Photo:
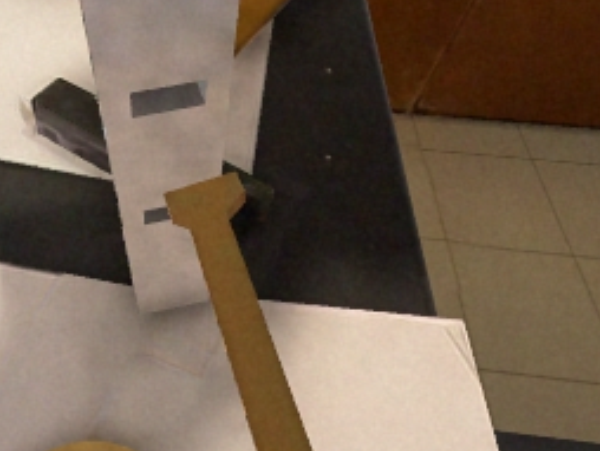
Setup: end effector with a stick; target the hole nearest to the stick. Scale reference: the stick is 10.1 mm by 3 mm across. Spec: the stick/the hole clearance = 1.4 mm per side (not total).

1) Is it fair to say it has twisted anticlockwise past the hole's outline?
Yes
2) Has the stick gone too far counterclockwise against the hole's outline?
Yes
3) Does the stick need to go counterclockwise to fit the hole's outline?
No
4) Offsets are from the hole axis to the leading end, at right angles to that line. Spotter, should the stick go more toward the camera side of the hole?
No
